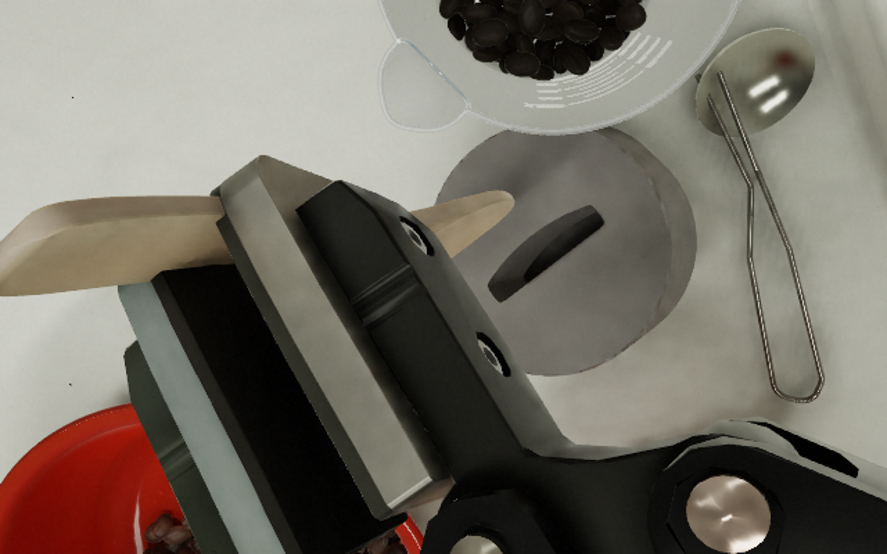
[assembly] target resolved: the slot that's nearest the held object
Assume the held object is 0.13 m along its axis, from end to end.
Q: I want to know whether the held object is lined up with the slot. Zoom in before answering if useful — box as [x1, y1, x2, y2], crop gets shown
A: [440, 70, 750, 380]
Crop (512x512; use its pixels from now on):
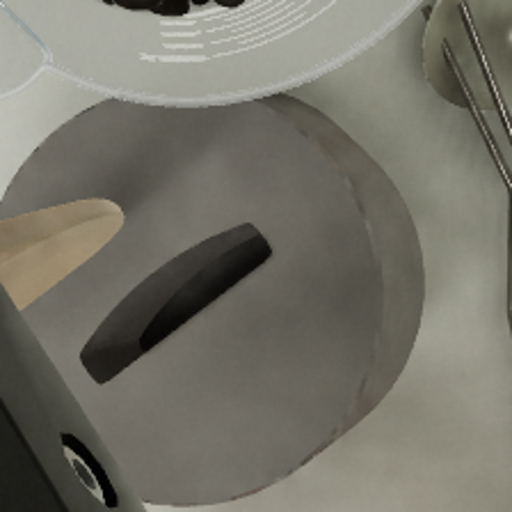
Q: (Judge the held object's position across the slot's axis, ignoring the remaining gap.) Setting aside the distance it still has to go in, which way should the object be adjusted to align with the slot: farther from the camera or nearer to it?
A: Nearer
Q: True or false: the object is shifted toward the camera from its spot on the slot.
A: False
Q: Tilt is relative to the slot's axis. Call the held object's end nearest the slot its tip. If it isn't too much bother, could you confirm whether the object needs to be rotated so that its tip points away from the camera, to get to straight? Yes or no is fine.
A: No
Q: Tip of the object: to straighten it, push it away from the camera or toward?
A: Toward
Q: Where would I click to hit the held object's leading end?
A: x=54, y=274
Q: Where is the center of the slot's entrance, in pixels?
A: x=167, y=298
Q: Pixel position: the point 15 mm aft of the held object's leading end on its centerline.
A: x=22, y=275
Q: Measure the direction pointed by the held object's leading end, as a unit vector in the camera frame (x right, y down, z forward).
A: [0.30, -0.05, 0.95]
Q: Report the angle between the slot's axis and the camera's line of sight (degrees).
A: 18.1 degrees
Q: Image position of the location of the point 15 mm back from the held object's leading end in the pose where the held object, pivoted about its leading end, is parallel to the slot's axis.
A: x=9, y=279
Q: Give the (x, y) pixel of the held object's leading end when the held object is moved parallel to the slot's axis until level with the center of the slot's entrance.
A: x=122, y=267
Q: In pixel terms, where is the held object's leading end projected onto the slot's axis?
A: x=104, y=310
